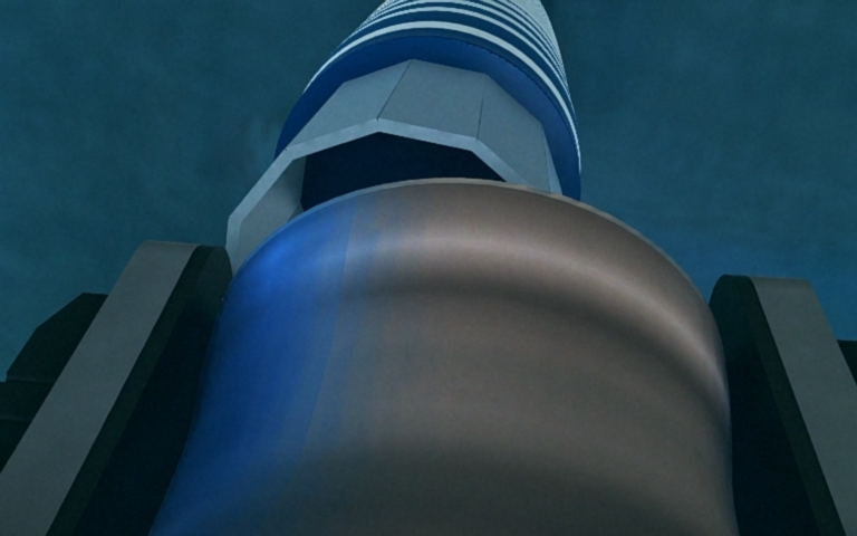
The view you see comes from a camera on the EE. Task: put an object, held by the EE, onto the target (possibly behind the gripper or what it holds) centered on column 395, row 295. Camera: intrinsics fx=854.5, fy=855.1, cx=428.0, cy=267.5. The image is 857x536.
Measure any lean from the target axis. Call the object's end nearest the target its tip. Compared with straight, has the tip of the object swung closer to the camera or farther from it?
closer
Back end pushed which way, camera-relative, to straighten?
Toward the camera.
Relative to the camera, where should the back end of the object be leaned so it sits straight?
Toward the camera
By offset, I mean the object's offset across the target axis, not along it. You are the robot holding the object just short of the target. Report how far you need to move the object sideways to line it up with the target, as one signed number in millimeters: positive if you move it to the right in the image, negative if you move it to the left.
-8.5 mm
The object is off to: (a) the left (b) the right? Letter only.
b
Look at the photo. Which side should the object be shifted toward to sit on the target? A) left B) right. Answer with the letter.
A
